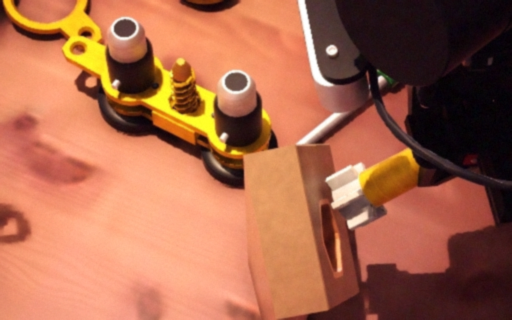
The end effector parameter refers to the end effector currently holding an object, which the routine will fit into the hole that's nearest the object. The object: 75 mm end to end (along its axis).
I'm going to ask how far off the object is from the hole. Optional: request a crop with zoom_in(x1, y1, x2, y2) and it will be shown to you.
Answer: zoom_in(230, 60, 490, 320)
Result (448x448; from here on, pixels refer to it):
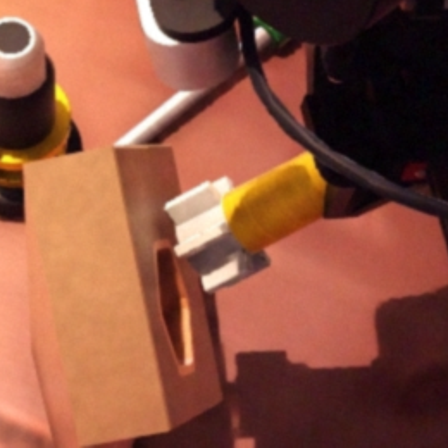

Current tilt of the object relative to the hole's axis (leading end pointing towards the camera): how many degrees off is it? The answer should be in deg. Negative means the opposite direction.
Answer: -12

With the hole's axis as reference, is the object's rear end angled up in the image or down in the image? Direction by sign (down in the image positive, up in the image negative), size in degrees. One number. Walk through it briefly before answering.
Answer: Leading end at [193, 247]
30 mm back along its center line: [274, 205]
If it were straight, that would be at [288, 228]
The difference has a component of 25.3 px up in the image
At about 3.28 px/mm, that's 25.3 / 3.28 = 7.7 mm
Its rear end leans asin(7.7 / 30) = 15° that way, so its leading end points down in the image
So: -15
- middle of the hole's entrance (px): [174, 306]
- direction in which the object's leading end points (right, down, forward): [-0.79, 0.44, 0.42]
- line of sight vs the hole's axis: 78°
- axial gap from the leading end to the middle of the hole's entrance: 7.6 mm
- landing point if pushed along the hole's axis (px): [169, 252]
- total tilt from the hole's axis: 19°
